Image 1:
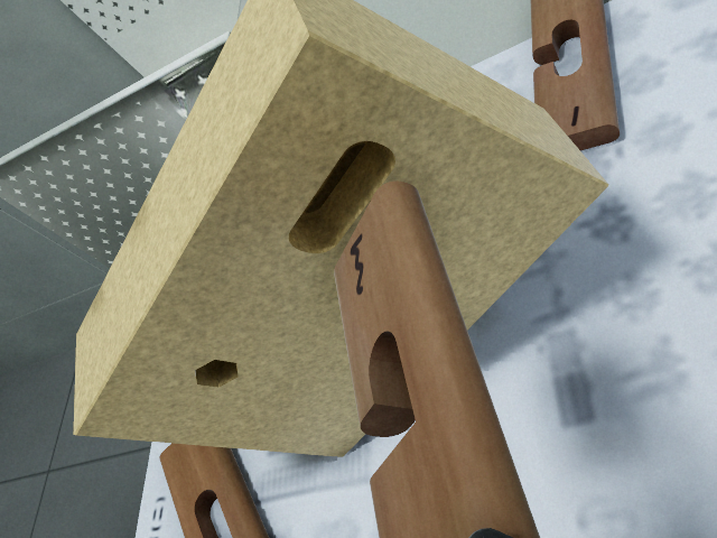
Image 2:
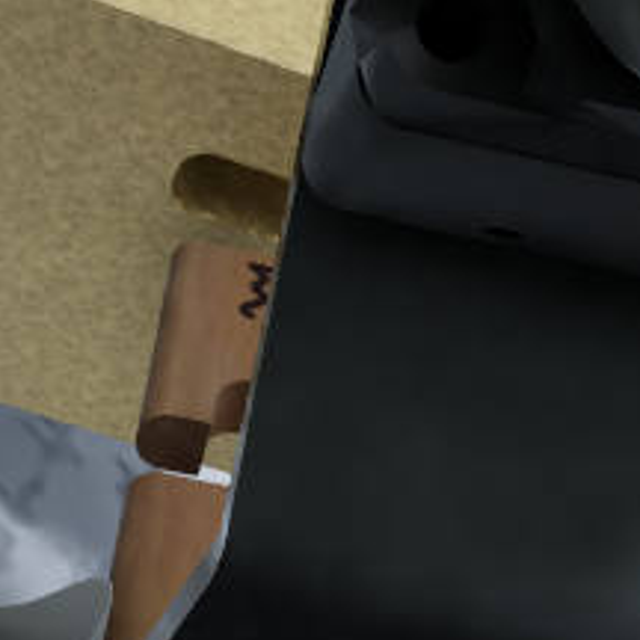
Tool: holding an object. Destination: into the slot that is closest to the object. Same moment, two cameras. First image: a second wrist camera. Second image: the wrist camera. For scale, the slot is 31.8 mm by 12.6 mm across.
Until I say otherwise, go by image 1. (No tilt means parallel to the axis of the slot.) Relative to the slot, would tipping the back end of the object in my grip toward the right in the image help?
Yes
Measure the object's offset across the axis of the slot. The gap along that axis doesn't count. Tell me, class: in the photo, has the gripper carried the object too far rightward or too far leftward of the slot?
It has carried it too far rightward.
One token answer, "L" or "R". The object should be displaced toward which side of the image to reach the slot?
L
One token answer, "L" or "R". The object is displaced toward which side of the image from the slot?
R
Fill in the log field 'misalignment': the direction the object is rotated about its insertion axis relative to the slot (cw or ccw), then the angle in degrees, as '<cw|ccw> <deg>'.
ccw 9
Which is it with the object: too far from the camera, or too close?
Too far from the camera, 2.5 mm.
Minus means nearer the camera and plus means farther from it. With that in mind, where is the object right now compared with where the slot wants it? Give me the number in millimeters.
+2.5 mm
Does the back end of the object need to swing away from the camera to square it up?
Yes
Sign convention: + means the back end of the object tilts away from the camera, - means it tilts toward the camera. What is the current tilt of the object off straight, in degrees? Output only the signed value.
-5
